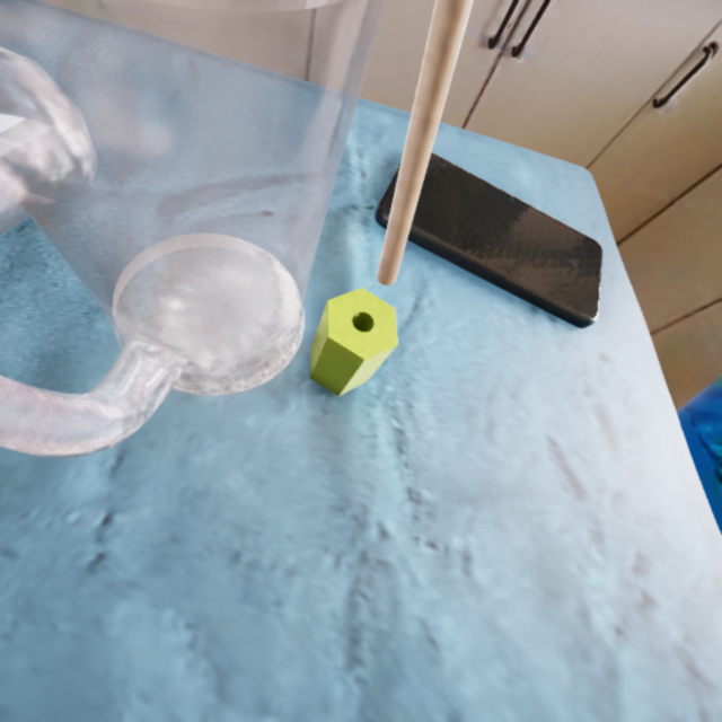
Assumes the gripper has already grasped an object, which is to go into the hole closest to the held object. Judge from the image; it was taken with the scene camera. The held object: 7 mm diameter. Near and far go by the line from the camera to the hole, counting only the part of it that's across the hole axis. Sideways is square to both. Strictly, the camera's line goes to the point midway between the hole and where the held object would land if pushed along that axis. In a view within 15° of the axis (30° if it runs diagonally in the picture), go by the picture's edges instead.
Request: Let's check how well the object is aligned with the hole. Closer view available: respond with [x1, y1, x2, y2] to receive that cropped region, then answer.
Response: [310, 190, 460, 340]
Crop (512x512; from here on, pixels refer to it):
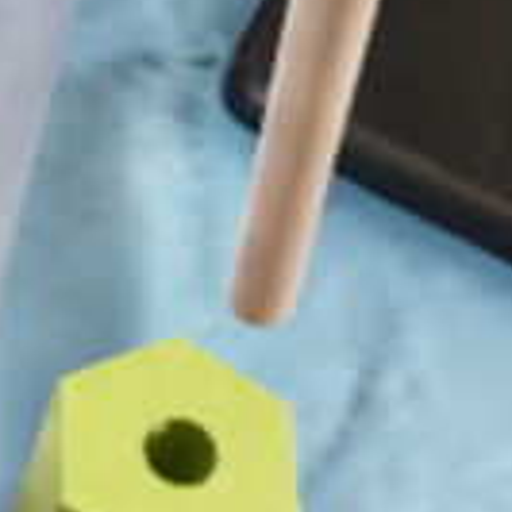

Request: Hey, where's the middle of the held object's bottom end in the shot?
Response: (258, 306)

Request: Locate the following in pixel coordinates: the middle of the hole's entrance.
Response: (180, 451)

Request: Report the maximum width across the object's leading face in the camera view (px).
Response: 67

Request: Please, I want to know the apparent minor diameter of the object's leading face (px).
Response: 48

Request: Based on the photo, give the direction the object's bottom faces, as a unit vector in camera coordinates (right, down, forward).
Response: [-0.12, 0.53, 0.84]

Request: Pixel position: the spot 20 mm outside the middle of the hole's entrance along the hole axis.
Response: (232, 360)

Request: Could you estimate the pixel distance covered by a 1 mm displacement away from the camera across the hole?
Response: 7.0

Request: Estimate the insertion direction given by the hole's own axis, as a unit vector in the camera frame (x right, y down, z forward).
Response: [-0.27, 0.38, 0.88]

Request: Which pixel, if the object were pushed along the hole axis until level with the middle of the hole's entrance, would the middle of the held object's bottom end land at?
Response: (189, 427)

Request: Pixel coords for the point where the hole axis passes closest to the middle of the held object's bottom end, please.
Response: (248, 333)

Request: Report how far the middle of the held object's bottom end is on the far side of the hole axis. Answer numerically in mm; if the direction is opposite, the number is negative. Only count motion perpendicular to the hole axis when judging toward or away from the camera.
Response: 3.7

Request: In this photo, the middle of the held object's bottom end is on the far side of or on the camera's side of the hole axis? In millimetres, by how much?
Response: 3.7 mm to the far side

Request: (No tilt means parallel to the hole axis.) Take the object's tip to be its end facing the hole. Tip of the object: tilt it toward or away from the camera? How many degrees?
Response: Away, 4°

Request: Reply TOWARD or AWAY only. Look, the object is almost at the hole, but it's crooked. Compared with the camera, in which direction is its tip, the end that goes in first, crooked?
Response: TOWARD

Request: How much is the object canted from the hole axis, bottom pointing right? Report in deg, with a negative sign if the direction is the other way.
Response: 11

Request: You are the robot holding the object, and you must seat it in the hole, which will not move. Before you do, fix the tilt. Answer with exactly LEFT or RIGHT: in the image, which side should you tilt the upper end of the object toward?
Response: RIGHT
